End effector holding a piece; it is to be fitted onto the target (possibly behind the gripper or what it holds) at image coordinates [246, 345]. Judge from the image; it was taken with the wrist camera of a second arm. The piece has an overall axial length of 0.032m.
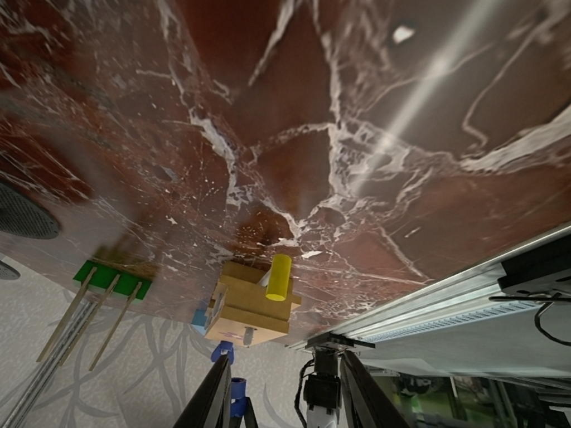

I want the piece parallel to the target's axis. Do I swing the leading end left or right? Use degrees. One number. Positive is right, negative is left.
8.6
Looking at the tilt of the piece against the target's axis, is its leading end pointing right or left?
Left
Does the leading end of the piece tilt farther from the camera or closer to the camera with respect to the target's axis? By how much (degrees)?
Closer, 12.9 deg
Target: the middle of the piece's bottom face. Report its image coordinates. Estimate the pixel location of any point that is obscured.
(235, 379)
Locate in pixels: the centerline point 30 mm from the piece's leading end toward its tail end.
(231, 418)
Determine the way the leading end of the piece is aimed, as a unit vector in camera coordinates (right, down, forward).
[0.04, -0.91, 0.41]
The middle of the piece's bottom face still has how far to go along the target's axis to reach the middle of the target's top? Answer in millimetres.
30 mm
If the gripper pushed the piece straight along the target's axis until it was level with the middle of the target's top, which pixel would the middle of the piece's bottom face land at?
(243, 345)
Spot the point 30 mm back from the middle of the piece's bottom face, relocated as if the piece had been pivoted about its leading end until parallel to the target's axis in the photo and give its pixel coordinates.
(226, 420)
